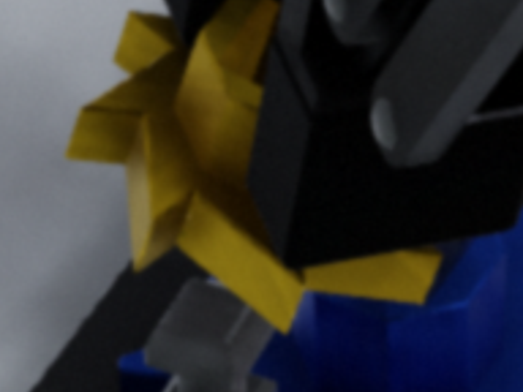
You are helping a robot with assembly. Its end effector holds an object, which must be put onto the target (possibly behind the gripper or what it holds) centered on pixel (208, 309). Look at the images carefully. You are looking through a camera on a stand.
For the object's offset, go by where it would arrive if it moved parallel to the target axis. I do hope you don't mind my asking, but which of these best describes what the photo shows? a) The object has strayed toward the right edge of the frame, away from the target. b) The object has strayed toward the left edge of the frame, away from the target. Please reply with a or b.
a
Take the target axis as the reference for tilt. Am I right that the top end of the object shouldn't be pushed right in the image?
Yes
